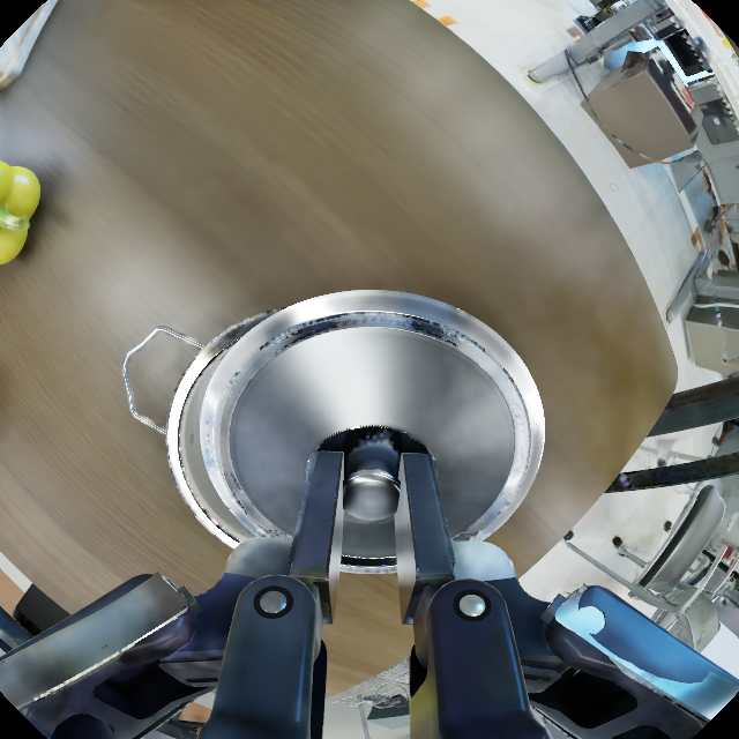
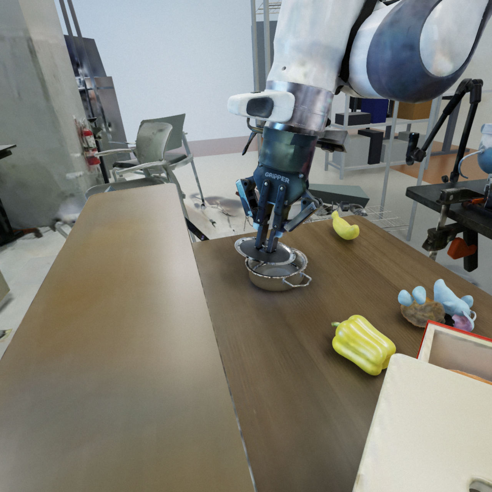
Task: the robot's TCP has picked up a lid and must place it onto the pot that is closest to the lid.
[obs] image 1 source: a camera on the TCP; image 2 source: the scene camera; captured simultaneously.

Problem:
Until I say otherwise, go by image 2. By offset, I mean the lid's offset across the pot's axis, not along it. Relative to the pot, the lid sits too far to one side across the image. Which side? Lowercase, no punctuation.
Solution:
left
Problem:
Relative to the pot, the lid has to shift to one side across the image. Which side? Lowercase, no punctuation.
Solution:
right
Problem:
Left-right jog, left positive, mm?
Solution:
-17.6 mm
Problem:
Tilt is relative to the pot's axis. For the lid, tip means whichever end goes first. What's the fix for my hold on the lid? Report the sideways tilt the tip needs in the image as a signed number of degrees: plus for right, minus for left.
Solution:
13°
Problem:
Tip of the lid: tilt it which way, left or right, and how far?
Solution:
13° to the right
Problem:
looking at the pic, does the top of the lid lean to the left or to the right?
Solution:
right
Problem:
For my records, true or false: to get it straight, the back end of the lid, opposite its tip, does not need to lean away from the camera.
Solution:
True
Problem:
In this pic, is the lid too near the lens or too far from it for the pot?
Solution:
Too far
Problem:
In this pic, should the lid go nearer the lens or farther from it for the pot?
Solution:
Nearer
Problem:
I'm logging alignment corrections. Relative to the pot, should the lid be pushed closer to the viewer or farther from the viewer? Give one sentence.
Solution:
It should be pushed closer to the viewer.
